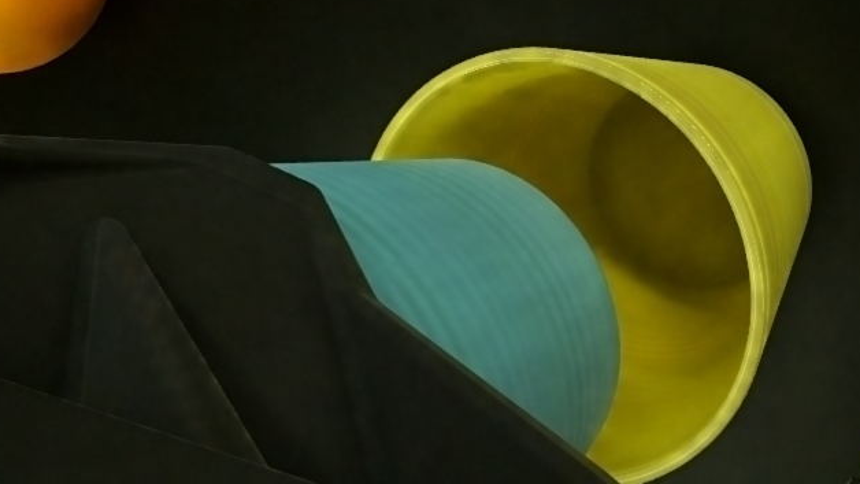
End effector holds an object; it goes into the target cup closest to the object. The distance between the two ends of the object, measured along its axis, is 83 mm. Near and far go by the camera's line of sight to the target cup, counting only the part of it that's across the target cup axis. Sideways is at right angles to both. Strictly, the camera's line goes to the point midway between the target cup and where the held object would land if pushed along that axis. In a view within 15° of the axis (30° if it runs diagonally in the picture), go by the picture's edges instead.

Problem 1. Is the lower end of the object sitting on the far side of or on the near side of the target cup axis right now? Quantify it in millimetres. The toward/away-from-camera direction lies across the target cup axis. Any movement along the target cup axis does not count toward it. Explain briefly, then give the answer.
Leading end at (469, 321), target cup at (540, 272)
Gap along the axis ≈ 15.0 mm
Pushed straight in, it lands at (510, 296)
Its miss has a component of 37.5 px to the far side
Scale that way ≈ 4.86 px/mm
Offset = 37.5 / 4.86 = 7.7 mm
So: 7.7 mm to the far side

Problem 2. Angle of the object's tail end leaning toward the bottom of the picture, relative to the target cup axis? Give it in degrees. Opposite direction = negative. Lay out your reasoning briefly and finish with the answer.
Leading end at (469, 321)
10 mm back along its center line: (437, 340)
If it were straight, that would be at (437, 341)
The difference has a component of 1.0 px toward the top of the picture
At about 6.46 px/mm, that's 1.0 / 6.46 = 0.2 mm
Its tail end leans asin(0.2 / 10) = 1° that way, so its leading end points toward the bottom of the picture
So: -1

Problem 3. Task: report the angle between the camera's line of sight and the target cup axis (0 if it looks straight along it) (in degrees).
31

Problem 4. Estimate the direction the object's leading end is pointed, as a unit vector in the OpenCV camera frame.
[0.52, -0.11, 0.85]

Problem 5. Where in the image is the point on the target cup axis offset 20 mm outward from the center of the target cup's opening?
(485, 306)
